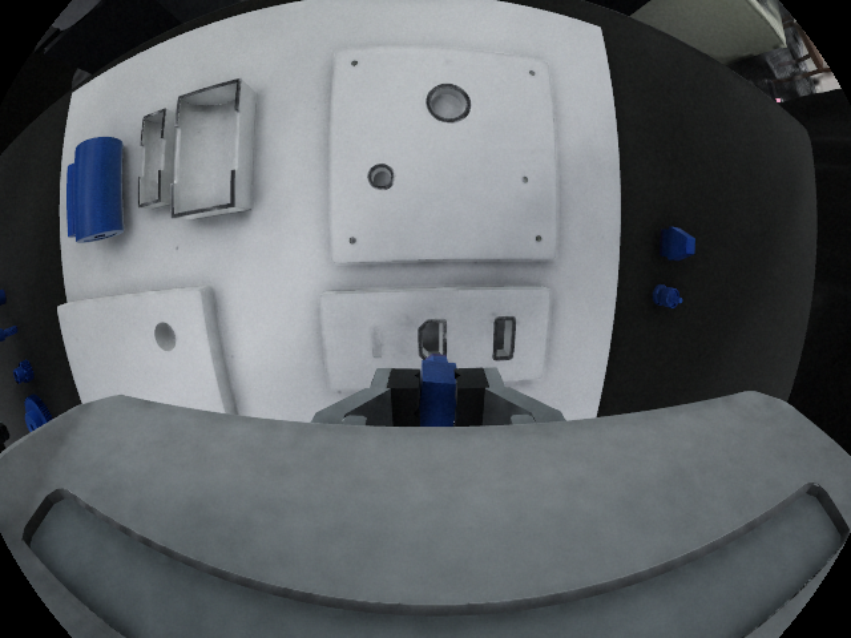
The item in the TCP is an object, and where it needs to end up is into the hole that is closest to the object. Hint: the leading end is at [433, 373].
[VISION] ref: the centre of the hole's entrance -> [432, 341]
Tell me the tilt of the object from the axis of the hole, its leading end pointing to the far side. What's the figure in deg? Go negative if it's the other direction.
-1
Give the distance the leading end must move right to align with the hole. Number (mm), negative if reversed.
4.0
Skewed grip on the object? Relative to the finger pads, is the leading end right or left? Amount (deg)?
5° left
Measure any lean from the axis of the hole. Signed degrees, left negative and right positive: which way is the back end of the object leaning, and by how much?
-2°
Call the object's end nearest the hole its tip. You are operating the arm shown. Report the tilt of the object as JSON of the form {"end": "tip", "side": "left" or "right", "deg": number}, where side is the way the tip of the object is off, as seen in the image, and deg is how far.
{"end": "tip", "side": "right", "deg": 2}
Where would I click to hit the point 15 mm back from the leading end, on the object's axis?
[436, 392]
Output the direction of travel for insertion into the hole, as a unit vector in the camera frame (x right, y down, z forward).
[-0.09, -0.25, 0.96]
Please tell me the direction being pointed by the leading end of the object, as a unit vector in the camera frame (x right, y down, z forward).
[-0.06, -0.29, 0.96]
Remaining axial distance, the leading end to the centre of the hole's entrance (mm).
33.6 mm
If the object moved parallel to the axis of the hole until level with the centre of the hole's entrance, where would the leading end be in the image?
[425, 346]
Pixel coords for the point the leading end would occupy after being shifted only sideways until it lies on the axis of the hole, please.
[441, 368]
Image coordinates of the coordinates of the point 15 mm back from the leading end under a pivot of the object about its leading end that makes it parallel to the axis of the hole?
[437, 390]
